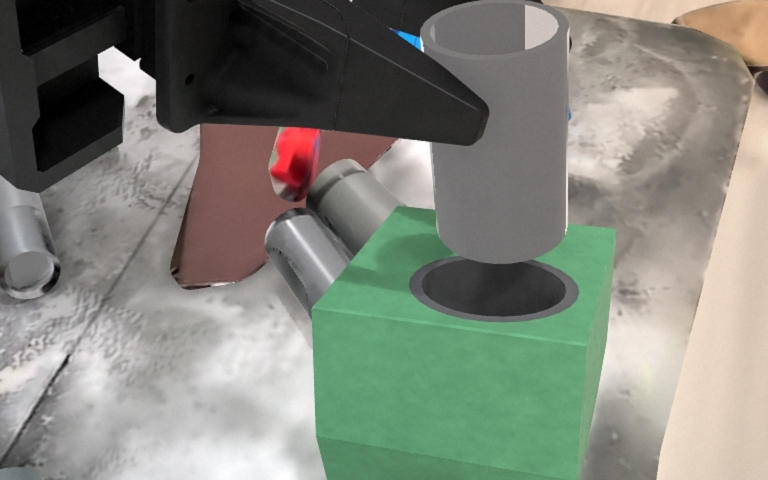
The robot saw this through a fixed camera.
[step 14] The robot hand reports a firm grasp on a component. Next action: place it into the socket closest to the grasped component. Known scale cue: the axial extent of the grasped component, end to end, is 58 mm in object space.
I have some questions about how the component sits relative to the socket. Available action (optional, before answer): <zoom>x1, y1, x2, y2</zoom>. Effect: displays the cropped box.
<zoom>170, 0, 640, 470</zoom>
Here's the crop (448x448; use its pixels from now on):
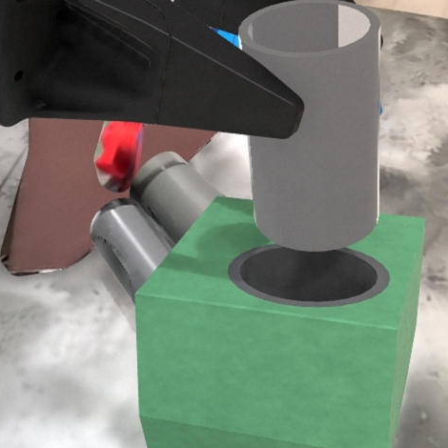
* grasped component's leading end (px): [316, 215]
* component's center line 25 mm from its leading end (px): [313, 139]
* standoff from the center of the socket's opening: 17.2 mm
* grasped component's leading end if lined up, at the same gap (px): [310, 216]
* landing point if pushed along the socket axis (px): [313, 270]
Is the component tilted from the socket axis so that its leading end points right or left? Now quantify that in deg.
4° right
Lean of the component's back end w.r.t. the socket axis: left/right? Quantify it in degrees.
4° left
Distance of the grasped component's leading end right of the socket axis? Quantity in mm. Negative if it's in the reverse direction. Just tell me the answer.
1.5
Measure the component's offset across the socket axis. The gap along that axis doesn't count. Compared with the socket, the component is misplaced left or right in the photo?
Right
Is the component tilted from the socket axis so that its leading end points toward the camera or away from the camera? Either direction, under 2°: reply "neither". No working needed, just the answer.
away
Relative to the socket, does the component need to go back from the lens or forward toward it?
Forward toward the lens, 1.2 mm.
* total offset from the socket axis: 2.0 mm
